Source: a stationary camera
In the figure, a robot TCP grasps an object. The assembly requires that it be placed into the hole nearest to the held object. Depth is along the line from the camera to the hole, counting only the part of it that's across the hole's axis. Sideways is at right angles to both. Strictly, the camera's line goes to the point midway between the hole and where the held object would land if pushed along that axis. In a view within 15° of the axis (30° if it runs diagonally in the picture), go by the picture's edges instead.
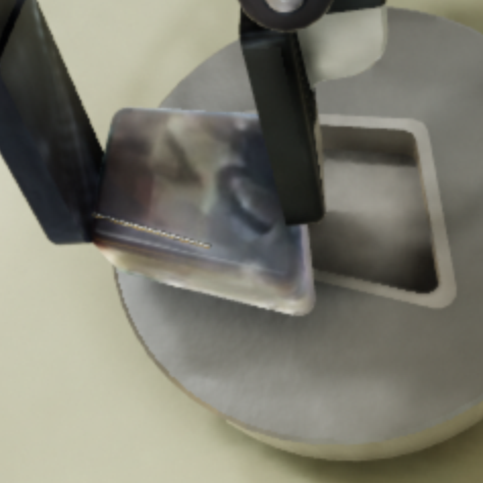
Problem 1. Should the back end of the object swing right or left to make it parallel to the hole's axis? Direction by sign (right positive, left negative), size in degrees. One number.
-2
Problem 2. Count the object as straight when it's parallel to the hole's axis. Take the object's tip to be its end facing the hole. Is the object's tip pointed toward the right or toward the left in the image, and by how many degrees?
Toward the left, 2°
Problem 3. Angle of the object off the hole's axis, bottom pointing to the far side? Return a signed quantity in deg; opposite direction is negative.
-3
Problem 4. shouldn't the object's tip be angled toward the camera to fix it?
no
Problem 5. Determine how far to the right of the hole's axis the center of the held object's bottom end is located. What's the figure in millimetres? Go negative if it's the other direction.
-23.1
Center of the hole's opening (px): (337, 202)
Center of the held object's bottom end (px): (222, 228)
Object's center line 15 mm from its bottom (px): (199, 189)
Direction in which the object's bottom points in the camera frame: [0.16, 0.36, 0.92]
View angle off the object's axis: 32°
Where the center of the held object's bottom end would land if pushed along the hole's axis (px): (228, 238)
